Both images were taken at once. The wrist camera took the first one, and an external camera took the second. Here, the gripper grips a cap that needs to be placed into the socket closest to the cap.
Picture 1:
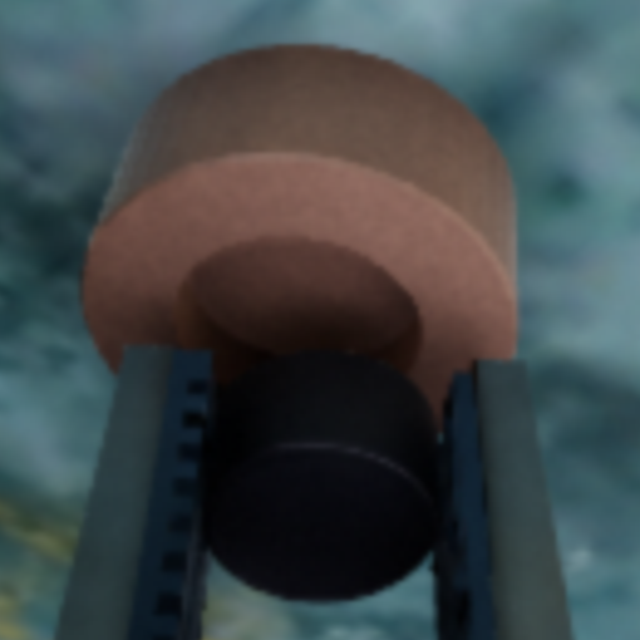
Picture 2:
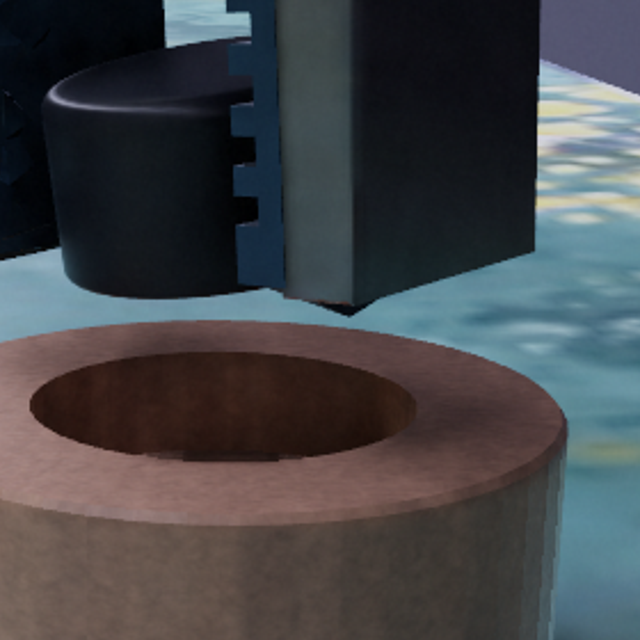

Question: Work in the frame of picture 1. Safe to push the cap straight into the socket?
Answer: No. Swing the cap's back end 4.2° left and 8.1° away from the camera, pivoting on its leading end. Move the cap 5 mm left and 6 mm toward the camera. Then slide it straight in.
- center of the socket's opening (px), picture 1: [297, 329]
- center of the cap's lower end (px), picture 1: [323, 435]
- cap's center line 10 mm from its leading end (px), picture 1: [321, 502]
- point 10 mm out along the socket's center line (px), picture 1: [286, 395]
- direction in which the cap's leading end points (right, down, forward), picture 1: [-0.03, -0.57, 0.82]
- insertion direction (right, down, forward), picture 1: [0.06, -0.67, 0.74]
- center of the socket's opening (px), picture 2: [222, 402]
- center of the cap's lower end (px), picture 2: [230, 247]
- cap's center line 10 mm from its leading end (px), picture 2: [212, 119]
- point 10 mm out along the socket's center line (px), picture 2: [224, 271]
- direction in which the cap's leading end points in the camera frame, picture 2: [0.15, 0.92, 0.37]
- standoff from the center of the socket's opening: 10 mm
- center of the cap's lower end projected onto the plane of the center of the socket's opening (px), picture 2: [229, 375]
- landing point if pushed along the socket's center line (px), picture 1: [332, 368]

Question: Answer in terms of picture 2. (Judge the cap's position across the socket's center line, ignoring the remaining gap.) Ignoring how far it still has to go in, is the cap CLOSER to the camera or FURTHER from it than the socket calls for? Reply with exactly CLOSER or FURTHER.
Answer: FURTHER

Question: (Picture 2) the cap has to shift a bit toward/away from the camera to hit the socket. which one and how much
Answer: toward, 7 mm
